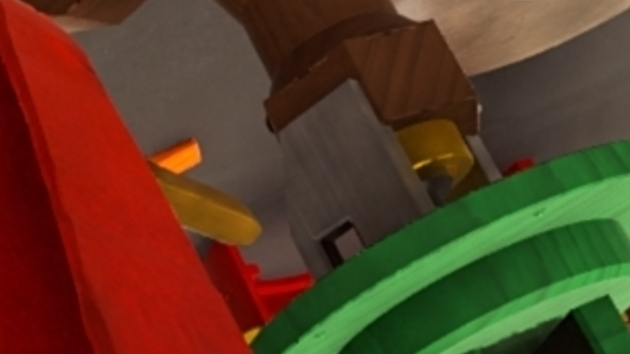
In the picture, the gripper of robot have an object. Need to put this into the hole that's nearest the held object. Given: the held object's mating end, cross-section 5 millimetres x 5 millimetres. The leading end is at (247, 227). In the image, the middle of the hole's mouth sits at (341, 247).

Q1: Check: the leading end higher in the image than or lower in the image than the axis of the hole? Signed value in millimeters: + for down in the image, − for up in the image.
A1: -2.4
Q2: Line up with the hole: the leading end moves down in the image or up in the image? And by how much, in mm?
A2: down, 2.4 mm
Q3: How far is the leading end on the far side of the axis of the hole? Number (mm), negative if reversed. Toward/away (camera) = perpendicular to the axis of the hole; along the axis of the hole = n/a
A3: -0.5
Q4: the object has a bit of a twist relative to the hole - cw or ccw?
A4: ccw
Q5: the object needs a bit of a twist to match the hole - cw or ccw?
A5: cw
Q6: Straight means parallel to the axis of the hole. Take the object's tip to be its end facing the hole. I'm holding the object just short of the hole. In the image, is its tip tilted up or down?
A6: Down
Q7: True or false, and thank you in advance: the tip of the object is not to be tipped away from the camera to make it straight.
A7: True
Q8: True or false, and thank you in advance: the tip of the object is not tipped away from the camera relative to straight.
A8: False
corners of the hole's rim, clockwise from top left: (316, 240), (347, 218), (366, 255), (335, 276)
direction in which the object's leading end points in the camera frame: [0.60, 0.27, 0.75]
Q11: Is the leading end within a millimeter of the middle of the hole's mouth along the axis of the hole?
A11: no
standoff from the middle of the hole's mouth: 23.6 mm
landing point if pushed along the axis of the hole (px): (344, 230)
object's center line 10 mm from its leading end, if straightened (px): (201, 225)
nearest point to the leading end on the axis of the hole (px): (244, 246)
